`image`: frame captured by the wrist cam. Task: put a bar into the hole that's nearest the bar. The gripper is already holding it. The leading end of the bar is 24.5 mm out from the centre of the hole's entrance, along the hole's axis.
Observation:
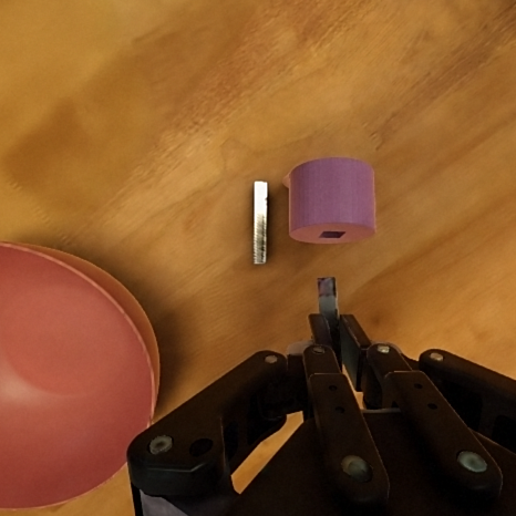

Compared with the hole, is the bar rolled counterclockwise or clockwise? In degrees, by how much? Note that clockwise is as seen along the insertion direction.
Counterclockwise, 17°
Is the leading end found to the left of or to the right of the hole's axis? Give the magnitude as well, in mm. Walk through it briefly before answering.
Leading end at [327, 280], hole at [331, 234]
Gap along the axis ≈ 24.5 mm
Pushed straight in, it lands at [326, 236]
Its miss has a component of 5.6 px left
Scale that way ≈ 1.83 px/mm
Offset = 5.6 / 1.83 = 3.1 mm
Answer: Left, 3.1 mm
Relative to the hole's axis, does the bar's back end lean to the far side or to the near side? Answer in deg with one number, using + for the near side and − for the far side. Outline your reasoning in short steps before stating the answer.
If it were straight, the bar would be seen about 84° from end-on
It's seen about 75° from end-on
Its back end leans 84 - 75 = 9° to the near side, so its leading end points to the far side
Answer: 9
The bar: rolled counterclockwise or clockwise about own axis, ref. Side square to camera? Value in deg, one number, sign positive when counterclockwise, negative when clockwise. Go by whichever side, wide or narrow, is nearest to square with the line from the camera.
4
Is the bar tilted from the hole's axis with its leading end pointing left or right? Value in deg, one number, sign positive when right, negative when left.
-2
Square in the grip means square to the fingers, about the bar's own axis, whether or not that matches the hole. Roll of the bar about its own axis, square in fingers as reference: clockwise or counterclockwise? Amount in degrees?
Counterclockwise, 14°
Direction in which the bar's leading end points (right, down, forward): [-0.02, -0.96, 0.27]
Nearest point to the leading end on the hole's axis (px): [332, 279]
